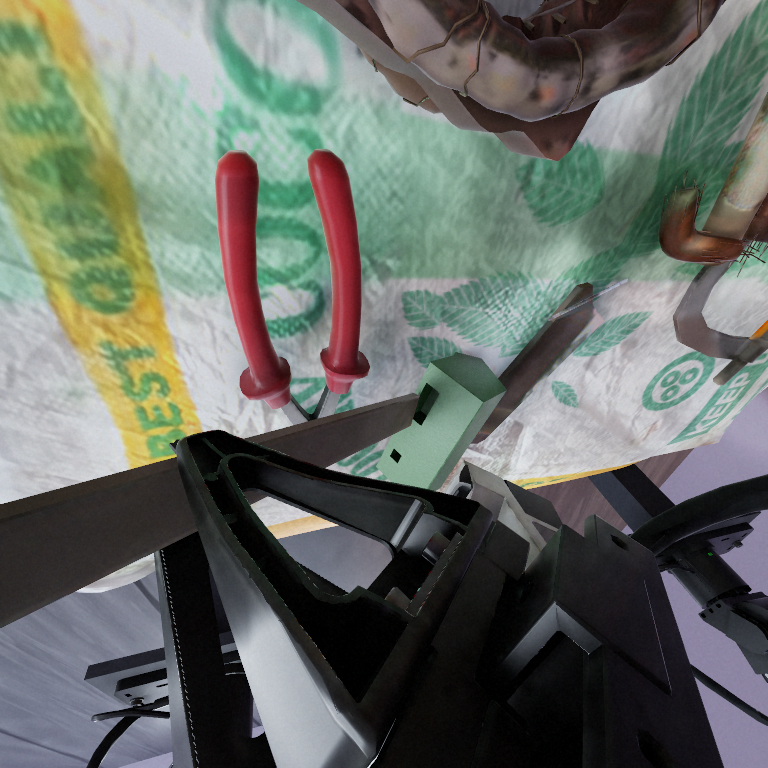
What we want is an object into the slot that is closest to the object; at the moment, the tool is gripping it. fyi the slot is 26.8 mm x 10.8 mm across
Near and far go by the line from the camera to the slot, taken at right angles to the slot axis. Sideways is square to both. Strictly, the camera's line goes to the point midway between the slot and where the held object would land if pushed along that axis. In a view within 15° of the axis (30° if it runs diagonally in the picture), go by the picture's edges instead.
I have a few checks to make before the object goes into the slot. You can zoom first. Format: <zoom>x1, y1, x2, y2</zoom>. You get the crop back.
<zoom>310, 330, 470, 490</zoom>
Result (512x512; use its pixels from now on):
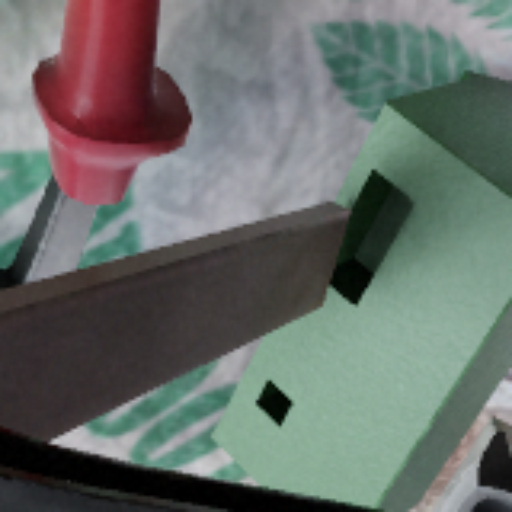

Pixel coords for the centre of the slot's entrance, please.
[364, 239]

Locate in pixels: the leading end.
[327, 255]

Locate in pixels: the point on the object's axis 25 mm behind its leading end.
[267, 278]

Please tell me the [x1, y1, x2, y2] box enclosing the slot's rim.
[316, 168, 415, 308]

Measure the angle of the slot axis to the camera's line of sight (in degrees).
36.2

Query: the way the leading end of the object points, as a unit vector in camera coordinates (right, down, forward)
[0.49, -0.10, 0.87]

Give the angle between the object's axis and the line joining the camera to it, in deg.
26.7

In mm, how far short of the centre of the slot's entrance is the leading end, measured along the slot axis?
5.2 mm

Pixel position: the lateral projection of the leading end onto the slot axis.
[349, 245]

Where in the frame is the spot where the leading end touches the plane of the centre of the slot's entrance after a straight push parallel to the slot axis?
[342, 248]

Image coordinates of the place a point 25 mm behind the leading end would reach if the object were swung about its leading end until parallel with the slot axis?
[246, 289]

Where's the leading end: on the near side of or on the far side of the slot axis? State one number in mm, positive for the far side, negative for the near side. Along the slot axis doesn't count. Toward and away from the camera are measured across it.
+5.7

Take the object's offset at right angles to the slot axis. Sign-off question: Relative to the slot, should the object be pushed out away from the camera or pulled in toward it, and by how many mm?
In toward the camera, 5.7 mm

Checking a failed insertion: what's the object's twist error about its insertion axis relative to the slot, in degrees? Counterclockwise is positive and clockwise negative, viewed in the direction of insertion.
14.8°

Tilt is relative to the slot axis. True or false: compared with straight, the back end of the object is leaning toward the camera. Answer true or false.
true
